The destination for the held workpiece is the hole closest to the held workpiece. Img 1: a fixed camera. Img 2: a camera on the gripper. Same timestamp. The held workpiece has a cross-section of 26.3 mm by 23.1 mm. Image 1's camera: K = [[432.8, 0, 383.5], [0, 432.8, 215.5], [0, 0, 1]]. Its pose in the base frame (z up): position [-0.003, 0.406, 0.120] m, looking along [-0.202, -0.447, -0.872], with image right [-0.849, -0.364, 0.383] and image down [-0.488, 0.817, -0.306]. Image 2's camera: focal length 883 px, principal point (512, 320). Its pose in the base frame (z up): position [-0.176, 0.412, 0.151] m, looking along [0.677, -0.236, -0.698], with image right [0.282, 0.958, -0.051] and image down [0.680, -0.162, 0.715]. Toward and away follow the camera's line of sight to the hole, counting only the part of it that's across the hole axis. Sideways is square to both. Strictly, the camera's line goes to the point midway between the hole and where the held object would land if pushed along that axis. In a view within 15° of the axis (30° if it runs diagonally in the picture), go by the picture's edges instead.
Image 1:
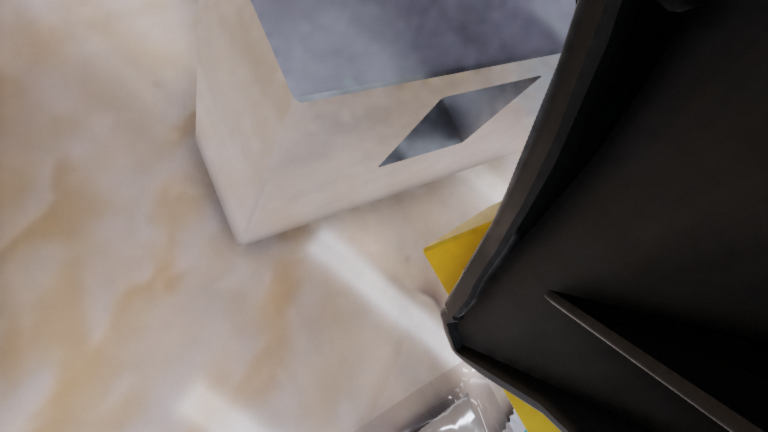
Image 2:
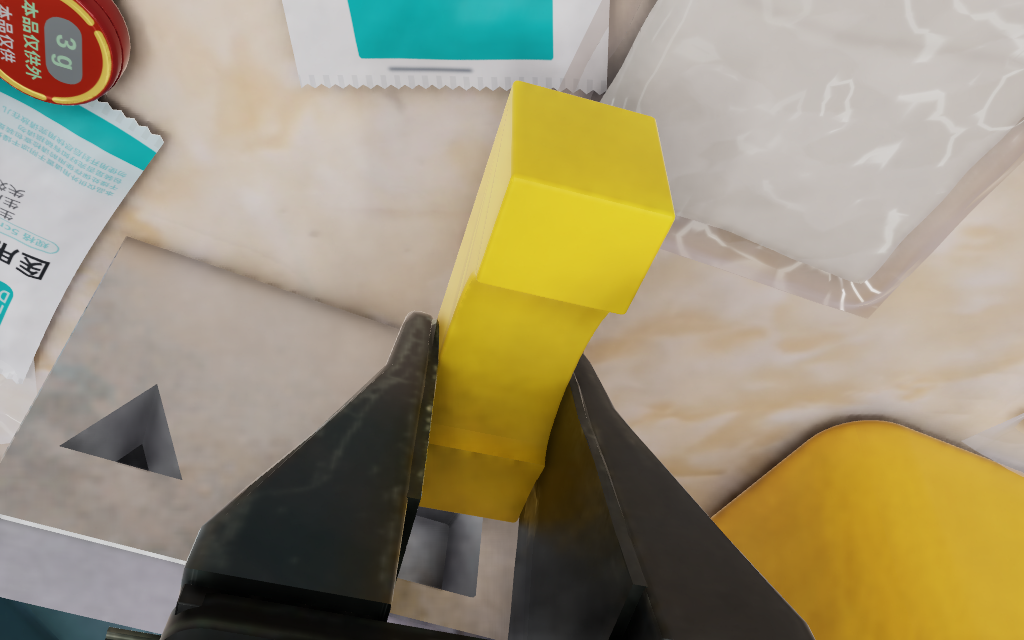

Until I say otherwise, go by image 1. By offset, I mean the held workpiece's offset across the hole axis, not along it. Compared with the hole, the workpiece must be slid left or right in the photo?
Right
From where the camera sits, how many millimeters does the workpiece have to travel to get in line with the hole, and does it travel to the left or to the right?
1.8 mm, to the right
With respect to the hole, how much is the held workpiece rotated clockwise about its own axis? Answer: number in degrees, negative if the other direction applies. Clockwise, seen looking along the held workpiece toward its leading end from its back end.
-2
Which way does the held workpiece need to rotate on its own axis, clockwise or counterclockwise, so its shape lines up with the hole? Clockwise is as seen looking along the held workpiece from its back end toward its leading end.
clockwise
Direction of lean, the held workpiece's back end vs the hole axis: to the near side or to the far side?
far side
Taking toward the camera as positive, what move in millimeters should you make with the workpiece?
1.8 mm
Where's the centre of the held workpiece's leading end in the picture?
(488, 213)
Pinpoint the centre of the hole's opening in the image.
(454, 124)
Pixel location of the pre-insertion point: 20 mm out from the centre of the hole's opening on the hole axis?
(495, 208)
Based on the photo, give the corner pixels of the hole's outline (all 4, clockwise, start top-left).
(442, 97), (543, 74), (462, 142), (377, 167)
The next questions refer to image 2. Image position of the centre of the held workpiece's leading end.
(461, 459)
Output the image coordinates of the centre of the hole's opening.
(424, 518)
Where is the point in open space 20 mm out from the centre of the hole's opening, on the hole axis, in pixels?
(458, 470)
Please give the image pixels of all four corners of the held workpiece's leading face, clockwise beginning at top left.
(410, 398), (517, 419), (516, 525), (397, 504)
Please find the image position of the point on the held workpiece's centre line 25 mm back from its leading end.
(494, 377)
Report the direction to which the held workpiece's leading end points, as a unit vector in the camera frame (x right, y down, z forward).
[-0.28, 0.69, 0.66]
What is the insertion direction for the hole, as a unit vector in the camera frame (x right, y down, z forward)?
[-0.41, 0.62, 0.67]
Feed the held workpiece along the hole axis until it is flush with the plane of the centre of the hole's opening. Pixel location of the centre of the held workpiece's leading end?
(426, 508)
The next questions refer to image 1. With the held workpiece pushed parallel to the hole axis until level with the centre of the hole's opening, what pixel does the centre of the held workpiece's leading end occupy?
(447, 130)
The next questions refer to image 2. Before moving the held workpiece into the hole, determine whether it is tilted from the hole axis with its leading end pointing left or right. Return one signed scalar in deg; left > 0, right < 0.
-8
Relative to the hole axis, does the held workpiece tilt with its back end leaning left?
yes
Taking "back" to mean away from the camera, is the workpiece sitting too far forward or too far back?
too far back
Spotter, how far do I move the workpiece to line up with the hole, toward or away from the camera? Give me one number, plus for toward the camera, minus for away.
+2.4 mm
